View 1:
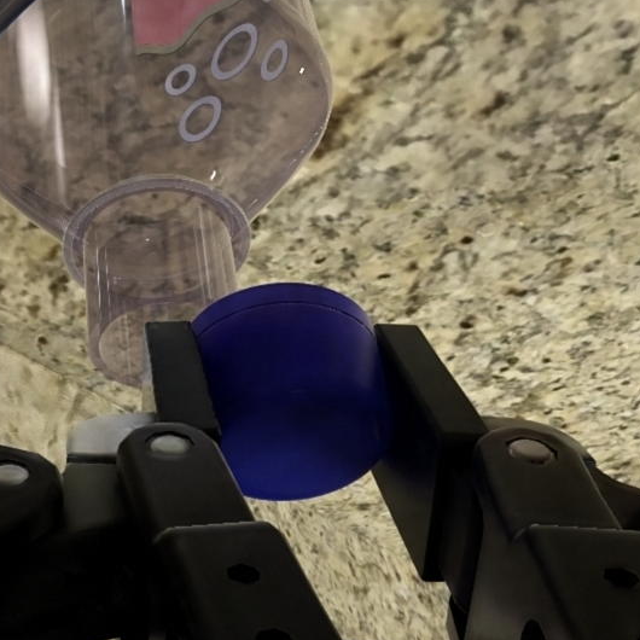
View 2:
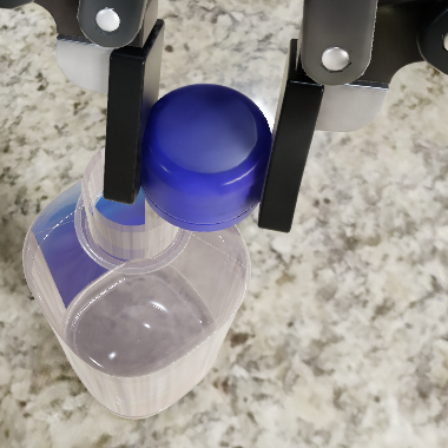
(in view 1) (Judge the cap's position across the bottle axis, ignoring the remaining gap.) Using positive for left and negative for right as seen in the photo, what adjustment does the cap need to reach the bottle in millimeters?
+16.7 mm

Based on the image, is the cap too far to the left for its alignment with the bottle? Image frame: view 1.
No

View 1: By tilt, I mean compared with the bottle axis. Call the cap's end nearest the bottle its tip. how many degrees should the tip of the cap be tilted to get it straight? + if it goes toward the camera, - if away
+4°

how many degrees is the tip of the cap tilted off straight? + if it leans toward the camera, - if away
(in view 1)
-4°

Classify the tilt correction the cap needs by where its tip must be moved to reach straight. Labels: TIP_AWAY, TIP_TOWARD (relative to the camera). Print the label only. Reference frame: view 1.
TIP_TOWARD

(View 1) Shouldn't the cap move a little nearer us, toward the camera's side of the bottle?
No

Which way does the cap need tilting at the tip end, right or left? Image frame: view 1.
Left

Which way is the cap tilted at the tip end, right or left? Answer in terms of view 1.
Right

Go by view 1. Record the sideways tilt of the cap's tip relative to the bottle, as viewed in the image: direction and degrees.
Right, 2°
